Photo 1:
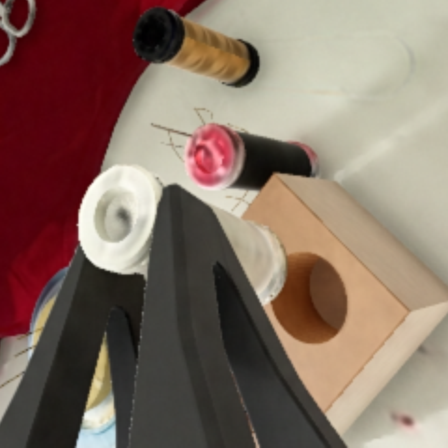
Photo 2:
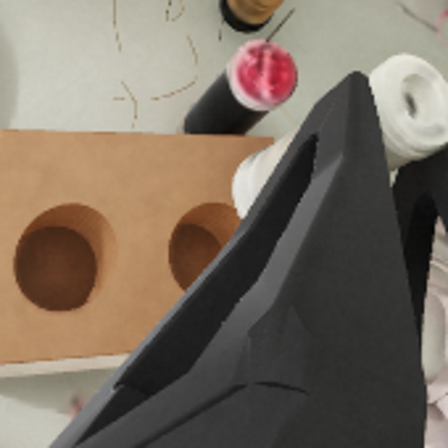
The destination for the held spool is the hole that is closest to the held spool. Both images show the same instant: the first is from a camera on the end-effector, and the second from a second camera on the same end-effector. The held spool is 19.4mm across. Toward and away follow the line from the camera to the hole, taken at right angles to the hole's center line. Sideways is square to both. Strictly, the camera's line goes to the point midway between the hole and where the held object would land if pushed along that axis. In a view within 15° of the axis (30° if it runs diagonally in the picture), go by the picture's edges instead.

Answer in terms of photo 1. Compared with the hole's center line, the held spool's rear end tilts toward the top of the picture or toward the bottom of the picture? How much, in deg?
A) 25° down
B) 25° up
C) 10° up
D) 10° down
C
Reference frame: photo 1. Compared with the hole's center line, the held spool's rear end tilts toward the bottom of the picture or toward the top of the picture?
Up
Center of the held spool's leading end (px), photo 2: (267, 195)
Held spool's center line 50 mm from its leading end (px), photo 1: (137, 221)
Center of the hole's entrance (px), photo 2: (213, 250)
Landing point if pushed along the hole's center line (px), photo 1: (298, 261)
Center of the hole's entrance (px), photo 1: (306, 296)
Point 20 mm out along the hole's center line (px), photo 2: (240, 234)
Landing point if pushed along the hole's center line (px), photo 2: (233, 218)
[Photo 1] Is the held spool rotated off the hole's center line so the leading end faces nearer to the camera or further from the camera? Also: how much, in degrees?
Further, 6°
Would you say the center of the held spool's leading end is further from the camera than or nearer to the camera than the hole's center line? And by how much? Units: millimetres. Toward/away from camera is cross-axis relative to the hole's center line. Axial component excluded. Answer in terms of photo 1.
0 mm
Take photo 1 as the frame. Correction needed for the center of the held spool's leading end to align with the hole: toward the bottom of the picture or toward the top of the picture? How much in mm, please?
Down, 9 mm
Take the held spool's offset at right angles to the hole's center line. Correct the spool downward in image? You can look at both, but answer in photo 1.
Yes
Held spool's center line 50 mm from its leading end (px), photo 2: (398, 113)
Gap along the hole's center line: 25 mm
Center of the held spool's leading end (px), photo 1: (252, 264)
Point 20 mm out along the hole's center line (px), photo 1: (270, 302)
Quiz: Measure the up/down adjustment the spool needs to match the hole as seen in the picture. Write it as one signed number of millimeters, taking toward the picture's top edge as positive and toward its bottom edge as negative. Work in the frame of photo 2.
-8 mm
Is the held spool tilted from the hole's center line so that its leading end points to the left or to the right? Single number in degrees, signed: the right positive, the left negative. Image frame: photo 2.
-10
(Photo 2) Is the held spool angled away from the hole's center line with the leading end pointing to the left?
Yes
